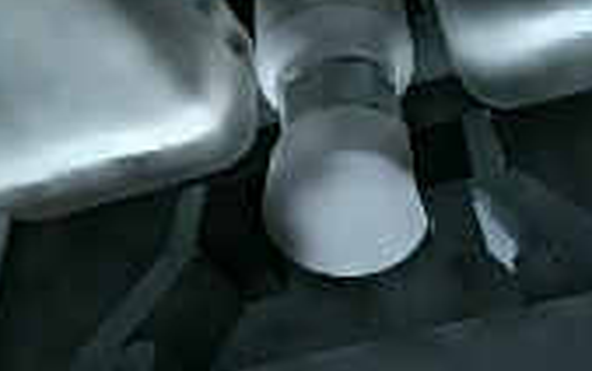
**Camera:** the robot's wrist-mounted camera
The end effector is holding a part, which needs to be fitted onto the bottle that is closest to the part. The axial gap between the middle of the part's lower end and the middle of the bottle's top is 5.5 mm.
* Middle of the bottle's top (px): (342, 141)
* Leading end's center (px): (348, 169)
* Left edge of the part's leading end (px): (271, 173)
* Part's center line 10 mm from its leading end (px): (346, 202)
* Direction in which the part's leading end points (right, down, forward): [0.00, -0.53, 0.84]
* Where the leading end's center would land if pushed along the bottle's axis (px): (345, 146)
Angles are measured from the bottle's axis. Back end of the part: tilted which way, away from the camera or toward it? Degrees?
Toward the camera, 20.8°
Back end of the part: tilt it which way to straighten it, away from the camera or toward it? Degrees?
Away from the camera, 20.8°
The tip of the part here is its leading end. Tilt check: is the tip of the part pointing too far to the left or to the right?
right
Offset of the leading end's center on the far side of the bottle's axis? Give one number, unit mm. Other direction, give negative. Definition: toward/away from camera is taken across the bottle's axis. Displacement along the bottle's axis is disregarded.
1.8
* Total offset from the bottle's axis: 1.8 mm
